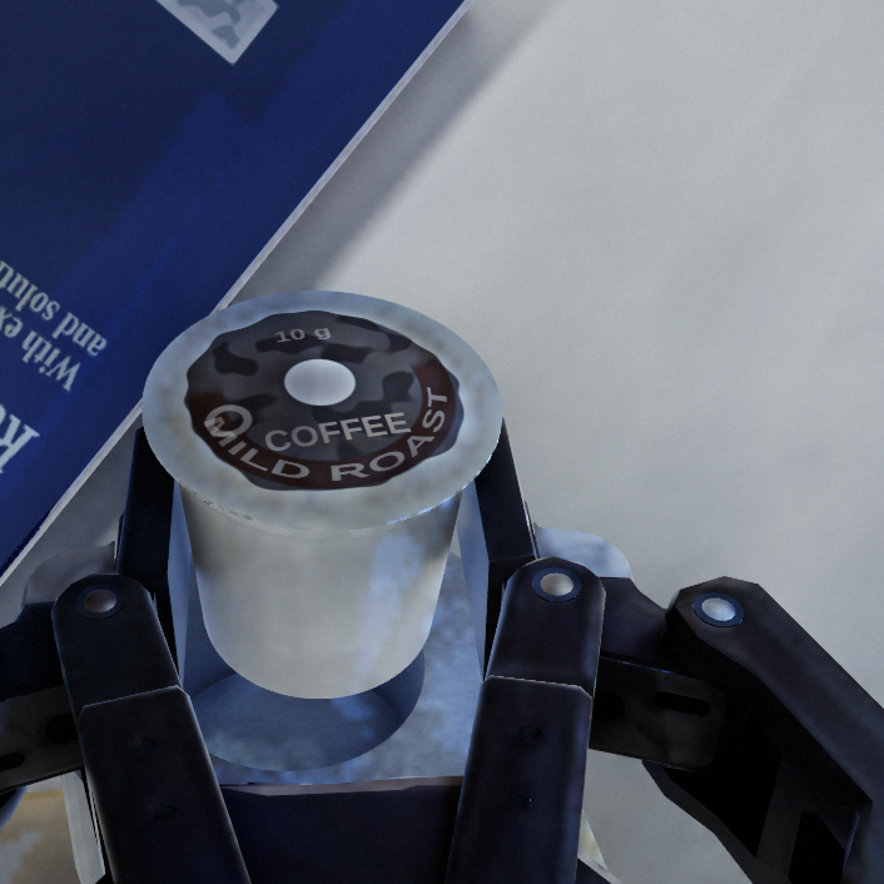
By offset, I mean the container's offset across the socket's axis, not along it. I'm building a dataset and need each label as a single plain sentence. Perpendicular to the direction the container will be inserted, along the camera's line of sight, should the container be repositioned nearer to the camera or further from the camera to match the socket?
It should be repositioned further from the camera.
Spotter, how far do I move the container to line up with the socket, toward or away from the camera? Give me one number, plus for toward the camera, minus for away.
-1.8 mm
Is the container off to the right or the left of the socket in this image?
The right
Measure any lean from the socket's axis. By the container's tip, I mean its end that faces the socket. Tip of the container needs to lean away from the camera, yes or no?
No
